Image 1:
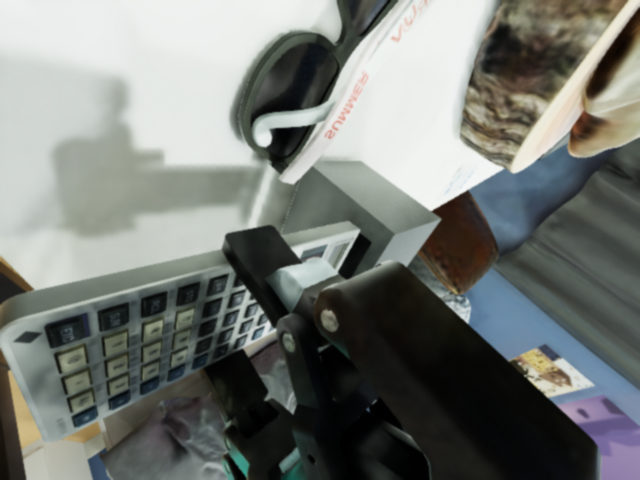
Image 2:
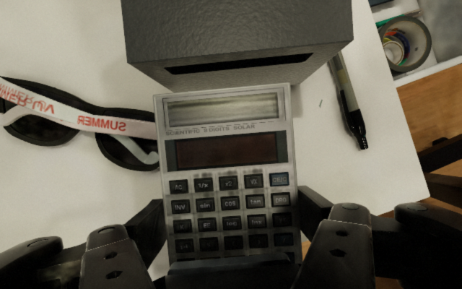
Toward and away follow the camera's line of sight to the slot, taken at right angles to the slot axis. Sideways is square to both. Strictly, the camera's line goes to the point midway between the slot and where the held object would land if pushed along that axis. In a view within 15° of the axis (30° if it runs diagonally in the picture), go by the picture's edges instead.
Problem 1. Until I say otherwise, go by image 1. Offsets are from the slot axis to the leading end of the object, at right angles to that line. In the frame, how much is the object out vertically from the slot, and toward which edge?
7.2 mm, toward the top edge
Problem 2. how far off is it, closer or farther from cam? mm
closer, 7.1 mm
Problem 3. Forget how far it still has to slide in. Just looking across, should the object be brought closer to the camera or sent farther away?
farther away
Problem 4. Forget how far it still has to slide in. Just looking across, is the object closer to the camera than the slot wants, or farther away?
closer
